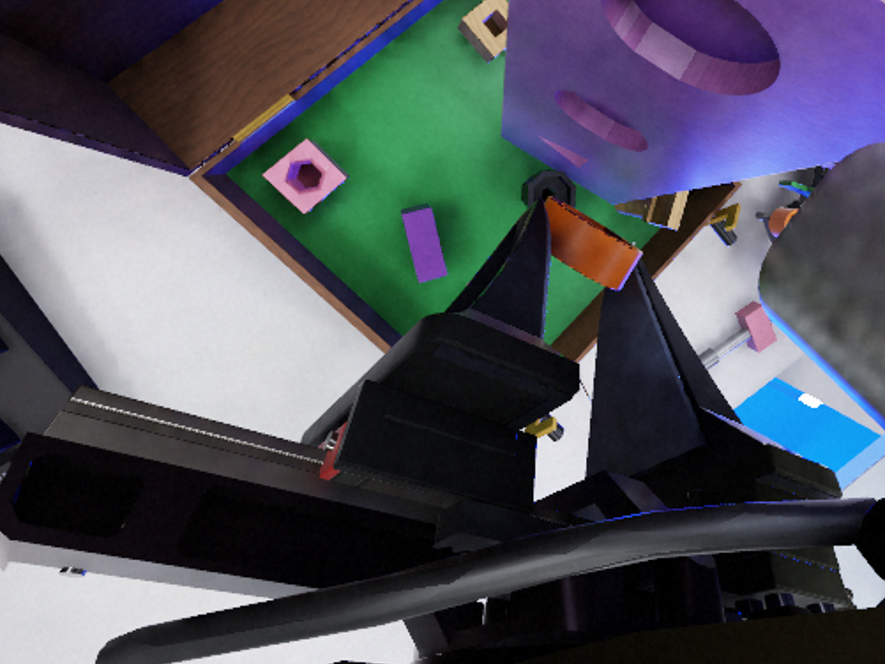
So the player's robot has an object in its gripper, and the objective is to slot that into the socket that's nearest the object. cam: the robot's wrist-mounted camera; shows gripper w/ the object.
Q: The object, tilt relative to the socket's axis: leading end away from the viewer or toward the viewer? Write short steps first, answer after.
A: If it were straight, the object would be seen about 84° from end-on
It's seen about 93° from end-on
Its rear end leans 93 - 84 = 9° away from the viewer, so its leading end points toward the viewer
Final answer: toward
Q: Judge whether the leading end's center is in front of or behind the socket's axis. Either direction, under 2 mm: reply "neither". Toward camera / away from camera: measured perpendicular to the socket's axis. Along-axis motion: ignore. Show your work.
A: Leading end at (595,223), socket at (600,122)
Gap along the axis ≈ 30.4 mm
Pushed straight in, it lands at (644,139)
Its miss has a component of 7.2 px toward the viewer
Scale that way ≈ 0.87 px/mm
Offset = 7.2 / 0.87 = 8.3 mm
Final answer: in front
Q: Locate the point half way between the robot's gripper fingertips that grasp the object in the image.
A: (578,235)
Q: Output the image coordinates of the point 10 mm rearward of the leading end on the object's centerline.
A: (578,251)
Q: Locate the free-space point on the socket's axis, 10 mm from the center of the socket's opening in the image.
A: (585,147)
